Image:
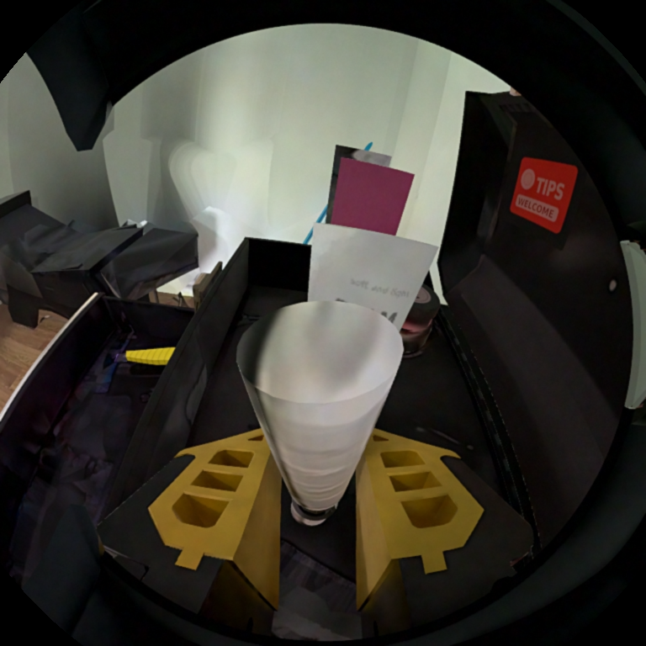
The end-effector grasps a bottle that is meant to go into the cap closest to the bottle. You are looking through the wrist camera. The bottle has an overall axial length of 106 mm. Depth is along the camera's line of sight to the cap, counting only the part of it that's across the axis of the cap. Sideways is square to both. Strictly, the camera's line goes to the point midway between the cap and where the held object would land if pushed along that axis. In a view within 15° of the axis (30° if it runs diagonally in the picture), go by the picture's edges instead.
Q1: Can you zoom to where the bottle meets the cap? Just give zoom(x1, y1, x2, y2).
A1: zoom(260, 440, 360, 540)
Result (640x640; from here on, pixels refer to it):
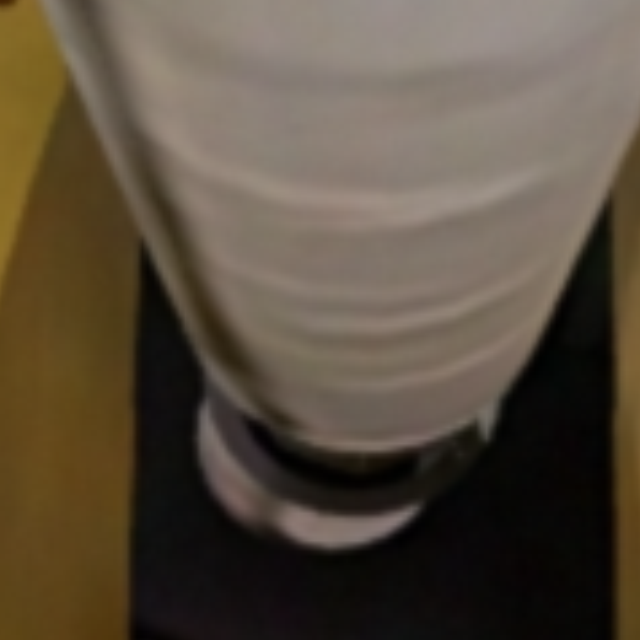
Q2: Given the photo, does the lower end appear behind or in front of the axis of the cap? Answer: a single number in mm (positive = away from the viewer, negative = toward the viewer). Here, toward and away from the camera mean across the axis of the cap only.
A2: -0.2
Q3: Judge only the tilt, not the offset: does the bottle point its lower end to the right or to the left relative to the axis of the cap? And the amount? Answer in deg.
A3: 7° right
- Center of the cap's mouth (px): (352, 381)
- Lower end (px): (358, 373)
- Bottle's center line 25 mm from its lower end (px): (361, 277)
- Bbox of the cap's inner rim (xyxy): [234, 276, 468, 489]
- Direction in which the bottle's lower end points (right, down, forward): [-0.03, 0.78, 0.62]
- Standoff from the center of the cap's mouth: 3.6 mm
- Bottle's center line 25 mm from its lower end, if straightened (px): (410, 280)
